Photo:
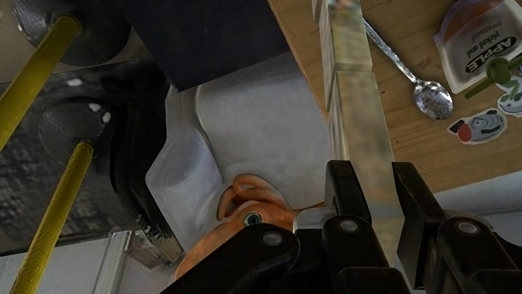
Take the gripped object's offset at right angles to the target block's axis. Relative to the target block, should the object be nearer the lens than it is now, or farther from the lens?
Nearer
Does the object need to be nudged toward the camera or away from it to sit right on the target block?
Toward it
